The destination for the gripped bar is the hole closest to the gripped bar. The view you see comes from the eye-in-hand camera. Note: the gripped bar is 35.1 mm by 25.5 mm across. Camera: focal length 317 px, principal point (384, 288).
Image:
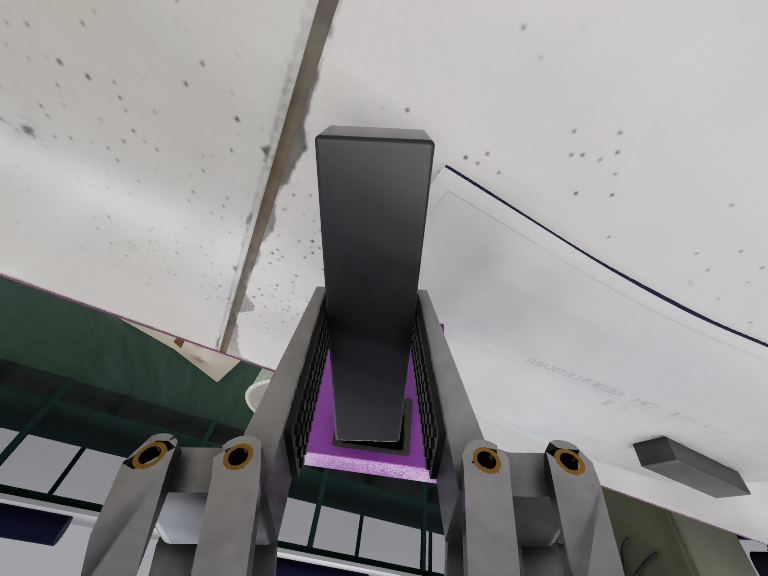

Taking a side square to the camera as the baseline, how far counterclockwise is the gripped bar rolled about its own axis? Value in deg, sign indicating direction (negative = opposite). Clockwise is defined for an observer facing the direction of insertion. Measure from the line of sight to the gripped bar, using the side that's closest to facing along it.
-1
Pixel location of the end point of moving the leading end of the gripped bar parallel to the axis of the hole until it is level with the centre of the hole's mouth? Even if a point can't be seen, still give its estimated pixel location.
(368, 432)
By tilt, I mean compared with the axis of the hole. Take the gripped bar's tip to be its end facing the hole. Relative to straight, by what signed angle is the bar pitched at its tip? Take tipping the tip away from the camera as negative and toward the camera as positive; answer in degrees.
+12°
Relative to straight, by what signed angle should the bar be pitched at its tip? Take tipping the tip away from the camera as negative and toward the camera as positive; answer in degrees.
-12°
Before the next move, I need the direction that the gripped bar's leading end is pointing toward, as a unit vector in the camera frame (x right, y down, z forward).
[-0.04, 0.84, 0.55]
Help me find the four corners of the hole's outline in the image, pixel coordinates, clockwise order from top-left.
(347, 394), (407, 402), (403, 450), (338, 441)
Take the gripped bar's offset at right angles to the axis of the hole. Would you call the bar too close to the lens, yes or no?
Yes
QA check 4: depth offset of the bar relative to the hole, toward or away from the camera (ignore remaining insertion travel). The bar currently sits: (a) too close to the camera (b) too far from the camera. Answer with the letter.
a
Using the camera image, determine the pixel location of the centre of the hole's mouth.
(374, 421)
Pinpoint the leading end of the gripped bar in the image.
(368, 420)
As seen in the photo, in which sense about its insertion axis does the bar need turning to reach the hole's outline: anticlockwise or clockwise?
clockwise
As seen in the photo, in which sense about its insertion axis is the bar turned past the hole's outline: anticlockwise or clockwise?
anticlockwise
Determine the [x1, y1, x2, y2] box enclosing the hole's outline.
[338, 394, 407, 450]
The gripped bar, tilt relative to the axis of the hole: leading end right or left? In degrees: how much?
Left, 1°
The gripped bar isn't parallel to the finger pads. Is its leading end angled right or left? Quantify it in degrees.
0°
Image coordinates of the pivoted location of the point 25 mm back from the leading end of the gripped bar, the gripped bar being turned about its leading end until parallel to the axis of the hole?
(368, 401)
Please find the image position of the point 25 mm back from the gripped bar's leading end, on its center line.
(369, 392)
